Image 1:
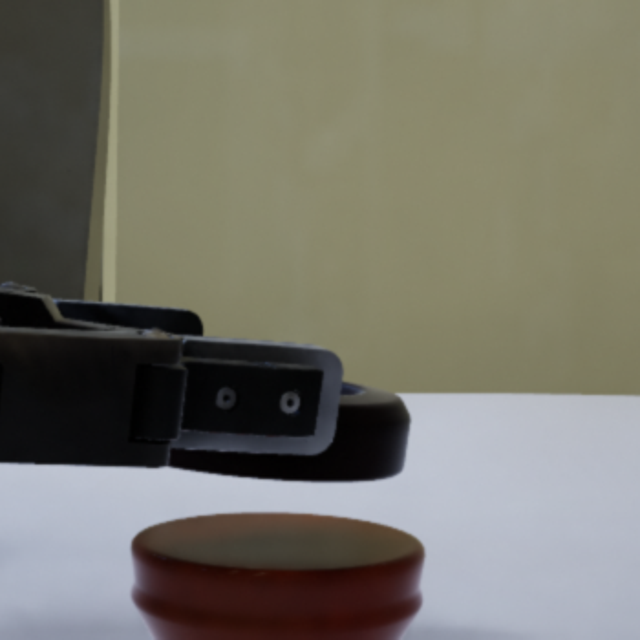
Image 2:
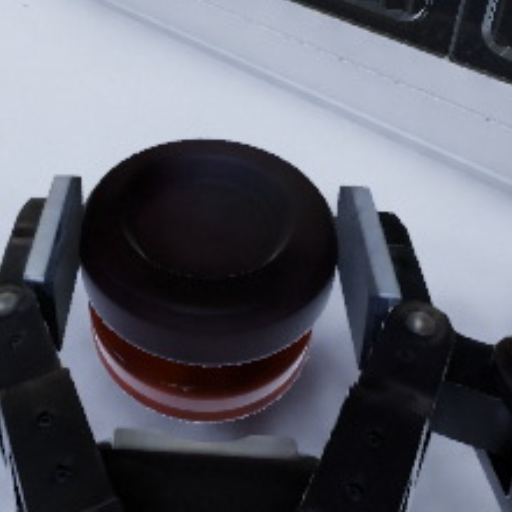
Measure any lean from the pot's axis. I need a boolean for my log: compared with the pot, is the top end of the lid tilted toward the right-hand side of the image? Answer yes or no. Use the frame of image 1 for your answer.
yes

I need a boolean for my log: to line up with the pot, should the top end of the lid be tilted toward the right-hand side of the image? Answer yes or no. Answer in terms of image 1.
no

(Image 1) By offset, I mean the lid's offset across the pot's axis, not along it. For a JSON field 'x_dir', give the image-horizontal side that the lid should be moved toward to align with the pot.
right

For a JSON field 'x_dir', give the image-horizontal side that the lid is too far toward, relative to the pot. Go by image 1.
left

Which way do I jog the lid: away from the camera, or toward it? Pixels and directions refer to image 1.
away

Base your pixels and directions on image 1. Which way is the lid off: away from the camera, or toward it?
toward

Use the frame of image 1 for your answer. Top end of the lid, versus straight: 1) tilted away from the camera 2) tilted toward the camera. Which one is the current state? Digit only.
1

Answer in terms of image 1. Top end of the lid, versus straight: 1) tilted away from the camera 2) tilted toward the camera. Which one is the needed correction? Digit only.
2
